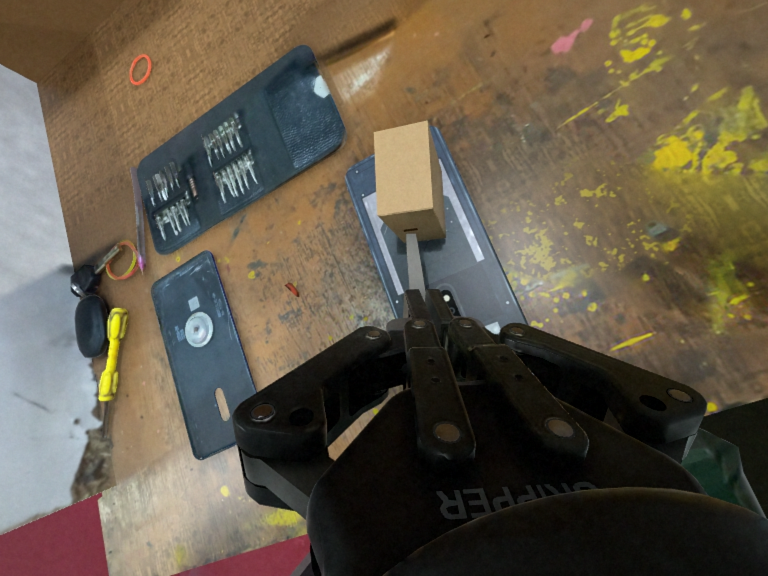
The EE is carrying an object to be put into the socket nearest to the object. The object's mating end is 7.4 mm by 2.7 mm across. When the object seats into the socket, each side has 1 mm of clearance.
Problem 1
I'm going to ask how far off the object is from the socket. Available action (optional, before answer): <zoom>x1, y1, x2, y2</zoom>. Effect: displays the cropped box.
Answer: <zoom>360, 210, 460, 310</zoom>
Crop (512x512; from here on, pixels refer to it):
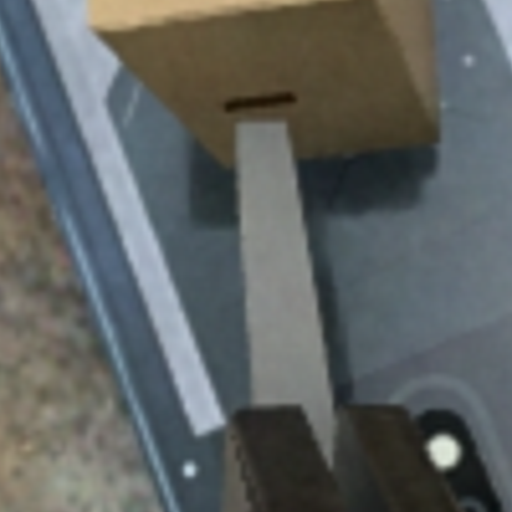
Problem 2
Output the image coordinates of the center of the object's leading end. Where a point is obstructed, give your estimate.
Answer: (260, 126)
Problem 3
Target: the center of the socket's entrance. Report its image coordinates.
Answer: (257, 102)
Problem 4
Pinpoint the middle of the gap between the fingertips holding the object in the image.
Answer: (309, 492)
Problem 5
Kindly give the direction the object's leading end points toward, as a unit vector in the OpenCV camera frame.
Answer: [-0.05, -0.86, 0.50]
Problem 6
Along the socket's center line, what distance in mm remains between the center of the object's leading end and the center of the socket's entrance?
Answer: 4.9 mm
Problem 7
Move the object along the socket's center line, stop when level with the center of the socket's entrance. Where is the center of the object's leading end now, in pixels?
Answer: (258, 86)
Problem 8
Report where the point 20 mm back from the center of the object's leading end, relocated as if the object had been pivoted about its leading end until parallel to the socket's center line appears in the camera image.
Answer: (269, 293)
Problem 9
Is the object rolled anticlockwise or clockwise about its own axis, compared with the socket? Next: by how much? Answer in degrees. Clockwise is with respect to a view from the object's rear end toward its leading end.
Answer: Can't tell exactly from this view: somewhere between 39.0° clockwise and 1.0° clockwise. A closer look or another angle would help.
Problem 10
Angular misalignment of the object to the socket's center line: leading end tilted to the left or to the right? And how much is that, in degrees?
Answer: Left, 2.9°
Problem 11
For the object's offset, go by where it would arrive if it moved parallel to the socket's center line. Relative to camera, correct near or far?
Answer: Far
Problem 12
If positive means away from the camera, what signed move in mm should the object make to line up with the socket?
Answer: +6.4 mm
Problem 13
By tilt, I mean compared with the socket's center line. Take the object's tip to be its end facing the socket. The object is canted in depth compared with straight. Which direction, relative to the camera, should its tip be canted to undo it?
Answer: Toward the camera
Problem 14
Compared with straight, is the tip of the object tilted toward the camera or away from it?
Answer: The tip is tilted 22.9° away from the camera.
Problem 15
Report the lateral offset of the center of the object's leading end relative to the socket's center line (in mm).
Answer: 6.4 mm
